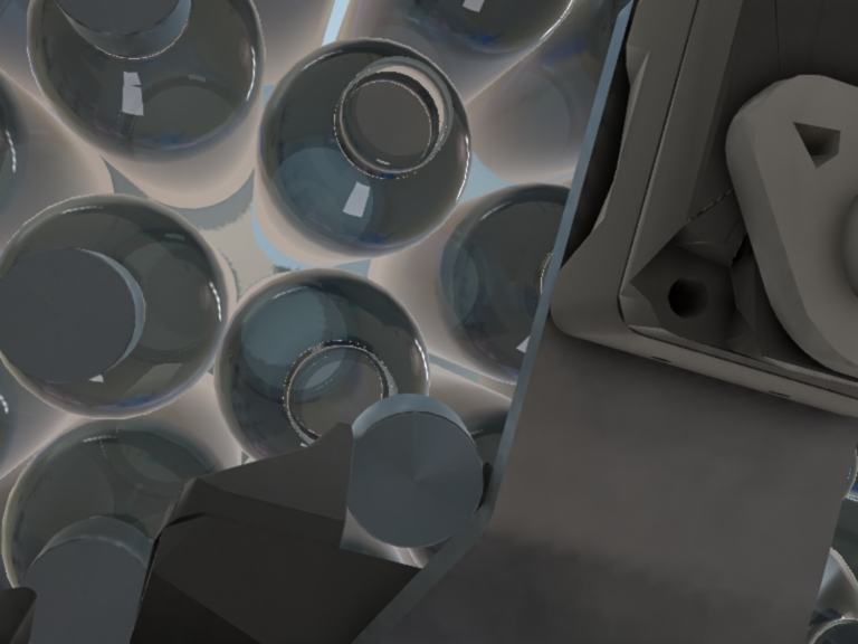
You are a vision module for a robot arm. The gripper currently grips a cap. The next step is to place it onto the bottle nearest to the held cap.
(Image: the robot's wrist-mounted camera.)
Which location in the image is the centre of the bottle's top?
[345, 404]
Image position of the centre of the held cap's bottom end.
[407, 457]
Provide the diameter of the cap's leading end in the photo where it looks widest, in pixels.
130 px
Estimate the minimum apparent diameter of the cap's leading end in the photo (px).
124 px
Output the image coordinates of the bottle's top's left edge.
[290, 406]
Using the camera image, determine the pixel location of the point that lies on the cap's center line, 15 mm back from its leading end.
[413, 478]
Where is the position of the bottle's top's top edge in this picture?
[345, 349]
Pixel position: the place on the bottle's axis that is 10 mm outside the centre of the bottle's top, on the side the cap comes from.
[350, 410]
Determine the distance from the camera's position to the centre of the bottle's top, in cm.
19.8 cm
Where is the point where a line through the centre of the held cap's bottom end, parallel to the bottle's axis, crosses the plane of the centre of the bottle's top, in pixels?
[399, 447]
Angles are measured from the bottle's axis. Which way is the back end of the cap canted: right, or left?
It's canted left.
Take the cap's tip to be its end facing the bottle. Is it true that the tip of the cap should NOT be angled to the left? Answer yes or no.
no
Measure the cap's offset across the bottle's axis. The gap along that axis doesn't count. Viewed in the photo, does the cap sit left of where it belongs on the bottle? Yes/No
No
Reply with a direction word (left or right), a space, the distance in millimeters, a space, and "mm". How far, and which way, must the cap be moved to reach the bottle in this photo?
left 12.1 mm
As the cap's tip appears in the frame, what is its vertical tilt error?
Tip tilted up
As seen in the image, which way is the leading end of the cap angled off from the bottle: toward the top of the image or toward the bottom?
top
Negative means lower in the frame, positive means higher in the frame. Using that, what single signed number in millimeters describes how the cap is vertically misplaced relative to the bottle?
-10.1 mm
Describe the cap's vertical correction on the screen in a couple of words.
Move it up
